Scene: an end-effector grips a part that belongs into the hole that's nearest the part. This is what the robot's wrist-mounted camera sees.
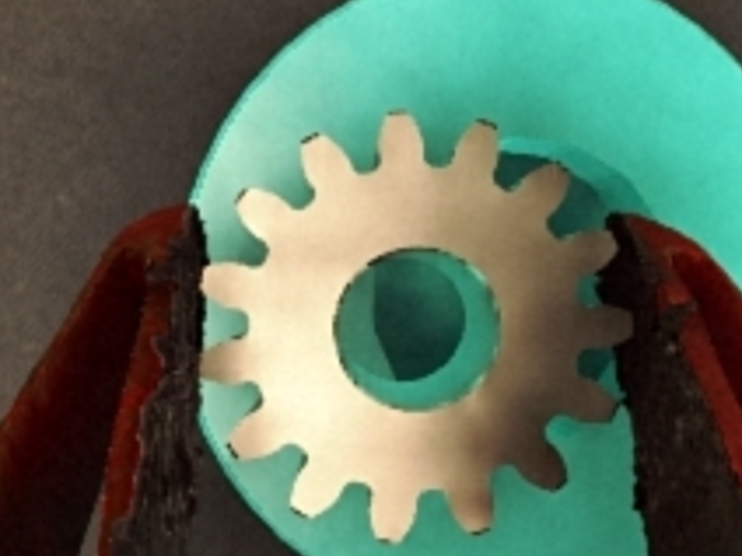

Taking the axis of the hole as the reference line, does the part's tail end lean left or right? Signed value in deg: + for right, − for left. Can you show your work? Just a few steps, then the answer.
Leading end at (402, 319)
20 mm back along its center line: (413, 327)
If it were straight, that would be at (429, 331)
The difference has a component of 15.9 px left
At about 9.99 px/mm, that's 15.9 / 9.99 = 1.6 mm
Its tail end leans asin(1.6 / 20) = 5° that way, so its leading end points right
Answer: -5
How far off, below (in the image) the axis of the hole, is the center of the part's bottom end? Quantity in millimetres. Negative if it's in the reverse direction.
2.4
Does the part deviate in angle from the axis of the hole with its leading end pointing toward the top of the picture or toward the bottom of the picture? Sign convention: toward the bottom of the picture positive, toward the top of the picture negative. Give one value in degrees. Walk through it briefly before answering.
Leading end at (402, 319)
20 mm back along its center line: (413, 327)
If it were straight, that would be at (429, 331)
The difference has a component of 4.6 px toward the top of the picture
At about 9.87 px/mm, that's 4.6 / 9.87 = 0.5 mm
Its tail end leans asin(0.5 / 20) = 1° that way, so its leading end points toward the bottom of the picture
Answer: 1
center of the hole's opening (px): (528, 291)
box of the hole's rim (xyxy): [373, 137, 672, 443]
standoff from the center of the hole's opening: 16.3 mm
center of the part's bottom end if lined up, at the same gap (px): (563, 294)
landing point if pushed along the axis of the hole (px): (385, 312)
